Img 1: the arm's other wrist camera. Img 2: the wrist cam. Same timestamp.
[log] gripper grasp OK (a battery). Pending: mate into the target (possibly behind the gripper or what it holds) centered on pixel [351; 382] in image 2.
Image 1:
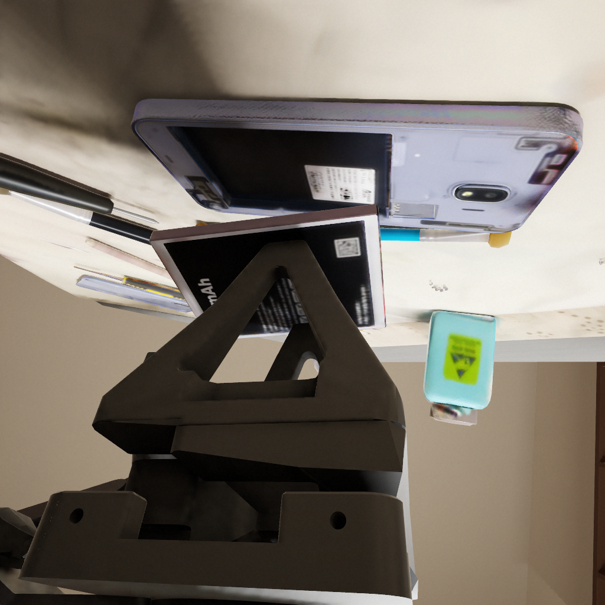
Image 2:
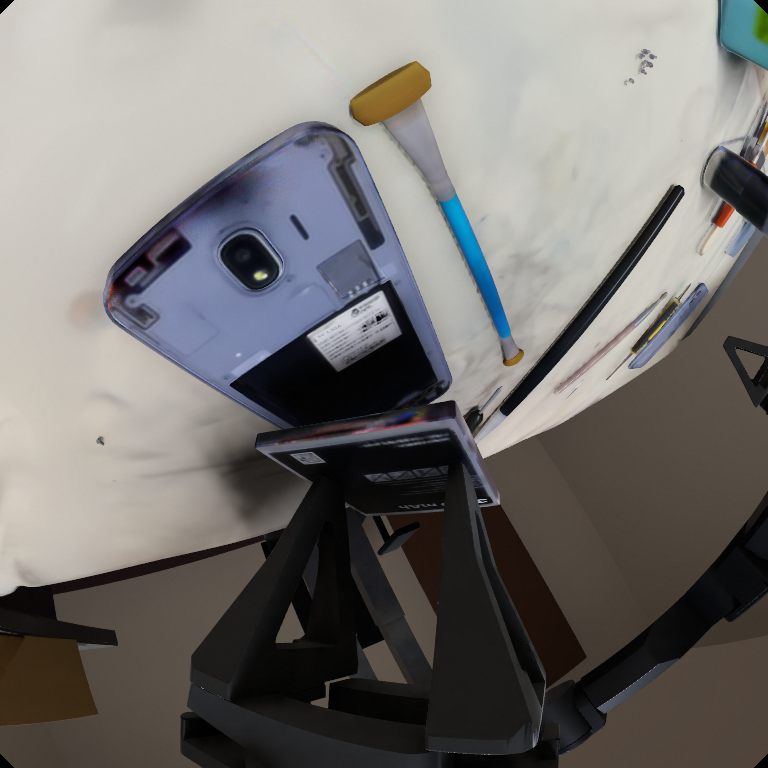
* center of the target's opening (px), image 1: [293, 178]
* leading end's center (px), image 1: [280, 279]
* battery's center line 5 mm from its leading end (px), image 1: [279, 288]
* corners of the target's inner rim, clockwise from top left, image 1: [167, 125], [393, 133], [389, 219], [229, 207]
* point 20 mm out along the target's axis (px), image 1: [285, 223]
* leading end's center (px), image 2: [396, 471]
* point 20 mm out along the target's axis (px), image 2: [371, 421]
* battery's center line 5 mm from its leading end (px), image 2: [396, 484]
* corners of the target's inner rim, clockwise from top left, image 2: [227, 385], [391, 278], [438, 381], [328, 447]
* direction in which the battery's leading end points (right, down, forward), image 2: [0.06, -0.82, 0.57]
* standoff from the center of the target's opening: 43 mm
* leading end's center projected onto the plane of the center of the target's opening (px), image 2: [350, 380]
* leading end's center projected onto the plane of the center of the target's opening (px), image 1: [297, 179]
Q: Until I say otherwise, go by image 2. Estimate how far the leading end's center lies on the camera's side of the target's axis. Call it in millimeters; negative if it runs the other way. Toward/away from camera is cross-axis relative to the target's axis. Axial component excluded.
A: 2
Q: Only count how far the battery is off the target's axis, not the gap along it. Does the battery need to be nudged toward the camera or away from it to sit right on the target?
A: Away from it
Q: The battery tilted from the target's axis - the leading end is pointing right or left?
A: right
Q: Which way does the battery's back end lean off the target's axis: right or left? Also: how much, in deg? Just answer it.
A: left, 27°
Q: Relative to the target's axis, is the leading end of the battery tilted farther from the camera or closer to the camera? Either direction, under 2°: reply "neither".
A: farther
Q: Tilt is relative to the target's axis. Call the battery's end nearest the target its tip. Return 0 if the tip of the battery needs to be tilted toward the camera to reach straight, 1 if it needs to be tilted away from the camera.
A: 0
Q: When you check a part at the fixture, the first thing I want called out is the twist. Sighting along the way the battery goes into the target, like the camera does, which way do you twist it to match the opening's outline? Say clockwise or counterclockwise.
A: clockwise
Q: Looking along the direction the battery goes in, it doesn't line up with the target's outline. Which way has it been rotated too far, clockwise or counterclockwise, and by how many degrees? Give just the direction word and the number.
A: counterclockwise 3
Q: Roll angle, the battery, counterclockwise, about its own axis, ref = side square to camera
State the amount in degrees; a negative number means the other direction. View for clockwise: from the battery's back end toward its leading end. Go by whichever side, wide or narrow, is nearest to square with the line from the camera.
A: 23
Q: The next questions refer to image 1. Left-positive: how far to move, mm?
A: 2 mm
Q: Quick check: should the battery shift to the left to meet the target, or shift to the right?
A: It should shift to the left.
